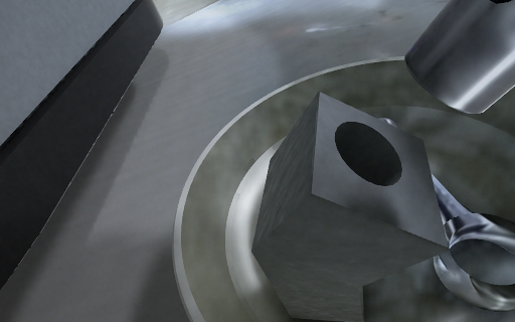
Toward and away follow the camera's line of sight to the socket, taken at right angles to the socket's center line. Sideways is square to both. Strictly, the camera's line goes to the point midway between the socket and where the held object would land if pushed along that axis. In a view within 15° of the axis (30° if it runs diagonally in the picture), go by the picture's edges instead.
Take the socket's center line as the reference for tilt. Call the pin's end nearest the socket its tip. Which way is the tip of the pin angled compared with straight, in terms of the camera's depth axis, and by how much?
Toward the camera, 3°
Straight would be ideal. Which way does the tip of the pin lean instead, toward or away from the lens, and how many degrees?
Toward the lens, 3°
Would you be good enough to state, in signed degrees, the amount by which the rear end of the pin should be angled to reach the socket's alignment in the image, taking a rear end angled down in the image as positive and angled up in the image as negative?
+3°
